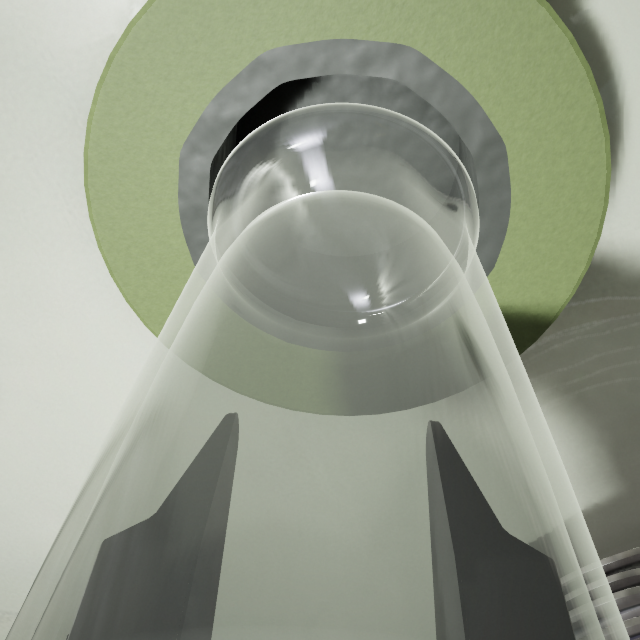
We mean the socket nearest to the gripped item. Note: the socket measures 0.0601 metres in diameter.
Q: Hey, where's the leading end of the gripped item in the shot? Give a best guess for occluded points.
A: (342, 221)

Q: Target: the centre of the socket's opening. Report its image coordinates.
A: (342, 211)

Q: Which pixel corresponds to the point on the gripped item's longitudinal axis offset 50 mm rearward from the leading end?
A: (334, 395)

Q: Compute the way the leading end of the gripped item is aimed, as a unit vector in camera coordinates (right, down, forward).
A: [0.05, -0.68, 0.73]

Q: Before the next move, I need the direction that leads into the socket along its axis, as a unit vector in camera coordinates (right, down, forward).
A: [0.05, -0.51, 0.86]

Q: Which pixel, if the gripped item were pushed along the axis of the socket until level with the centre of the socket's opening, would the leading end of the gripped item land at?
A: (343, 211)

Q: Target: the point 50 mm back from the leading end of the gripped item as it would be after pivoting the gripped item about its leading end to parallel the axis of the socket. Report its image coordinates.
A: (333, 347)

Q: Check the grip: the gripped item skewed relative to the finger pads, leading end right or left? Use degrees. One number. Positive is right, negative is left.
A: 0

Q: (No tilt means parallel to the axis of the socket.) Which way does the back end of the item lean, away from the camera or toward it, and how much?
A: Away from the camera, 12 degrees.

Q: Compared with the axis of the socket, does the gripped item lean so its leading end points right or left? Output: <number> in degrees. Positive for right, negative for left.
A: -1

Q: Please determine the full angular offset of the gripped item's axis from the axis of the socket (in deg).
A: 12°
